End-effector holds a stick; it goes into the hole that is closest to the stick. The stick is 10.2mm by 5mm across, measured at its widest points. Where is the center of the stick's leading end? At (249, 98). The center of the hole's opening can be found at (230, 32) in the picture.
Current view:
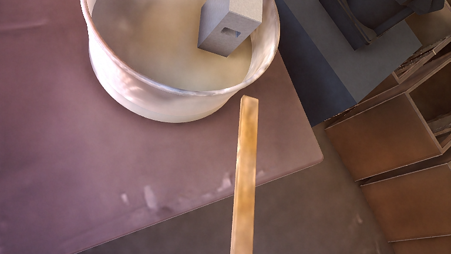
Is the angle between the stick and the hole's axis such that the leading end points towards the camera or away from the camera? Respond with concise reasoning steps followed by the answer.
If it were straight, the stick would be seen about 64° from end-on
It's seen about 50° from end-on
Its rear end leans 64 - 50 = 14° towards the camera, so its leading end points away from the camera
=> Away

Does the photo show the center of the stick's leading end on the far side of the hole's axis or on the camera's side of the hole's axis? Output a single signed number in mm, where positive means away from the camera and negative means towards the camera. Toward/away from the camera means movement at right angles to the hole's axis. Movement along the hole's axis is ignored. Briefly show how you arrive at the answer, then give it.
Leading end at (249, 98), hole at (230, 32)
Gap along the axis ≈ 50.6 mm
Pushed straight in, it lands at (253, 28)
Its miss has a component of 5.8 px towards the camera
Scale that way ≈ 0.9 px/mm
Offset = 5.8 / 0.9 = 6.4 mm
=> -6.4

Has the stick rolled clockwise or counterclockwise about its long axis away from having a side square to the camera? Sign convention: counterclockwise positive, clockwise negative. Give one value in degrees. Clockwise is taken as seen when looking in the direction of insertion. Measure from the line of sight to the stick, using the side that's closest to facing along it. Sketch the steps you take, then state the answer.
Across its leading end, its midline runs from (241, 96) to (257, 101)
Square to the camera, that would run from (241, 98) to (258, 99)
So it's rolled about 22° clockwise
=> -22

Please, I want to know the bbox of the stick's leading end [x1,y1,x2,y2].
[240, 94, 259, 103]

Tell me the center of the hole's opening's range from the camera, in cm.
30.5 cm

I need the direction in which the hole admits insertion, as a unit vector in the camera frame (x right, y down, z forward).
[0.06, -0.92, 0.39]

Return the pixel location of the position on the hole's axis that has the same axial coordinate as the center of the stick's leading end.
(225, 102)

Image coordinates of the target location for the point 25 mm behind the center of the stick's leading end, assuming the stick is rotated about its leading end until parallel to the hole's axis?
(247, 137)
